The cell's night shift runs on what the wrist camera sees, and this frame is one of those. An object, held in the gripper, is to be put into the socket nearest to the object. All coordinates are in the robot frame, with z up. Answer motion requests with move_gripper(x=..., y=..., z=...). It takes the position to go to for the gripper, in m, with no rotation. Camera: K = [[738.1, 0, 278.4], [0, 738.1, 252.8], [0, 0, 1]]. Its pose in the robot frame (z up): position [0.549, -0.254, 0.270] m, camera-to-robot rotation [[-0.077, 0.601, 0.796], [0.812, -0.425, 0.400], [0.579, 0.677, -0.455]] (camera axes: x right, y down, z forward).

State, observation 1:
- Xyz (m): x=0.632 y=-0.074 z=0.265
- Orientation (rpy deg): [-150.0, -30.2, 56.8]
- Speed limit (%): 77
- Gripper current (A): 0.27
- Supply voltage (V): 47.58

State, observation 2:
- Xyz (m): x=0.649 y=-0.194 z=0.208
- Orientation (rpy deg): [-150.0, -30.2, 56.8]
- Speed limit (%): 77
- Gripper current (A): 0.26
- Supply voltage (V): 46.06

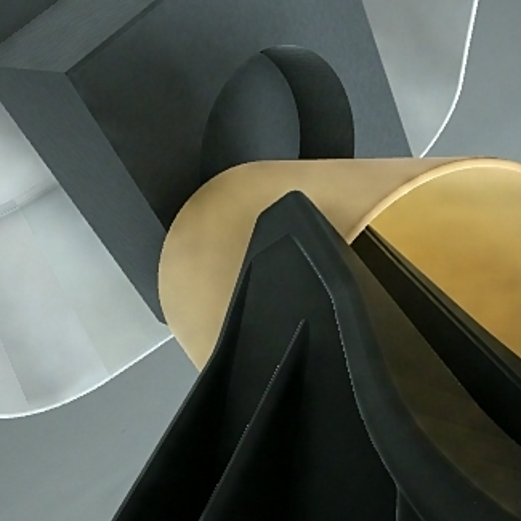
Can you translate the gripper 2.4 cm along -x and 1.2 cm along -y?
move_gripper(x=0.625, y=-0.206, z=0.208)
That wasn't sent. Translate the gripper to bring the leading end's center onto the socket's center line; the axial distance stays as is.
move_gripper(x=0.638, y=-0.165, z=0.194)
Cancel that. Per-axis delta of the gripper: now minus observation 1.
x=0.017 y=-0.120 z=-0.057
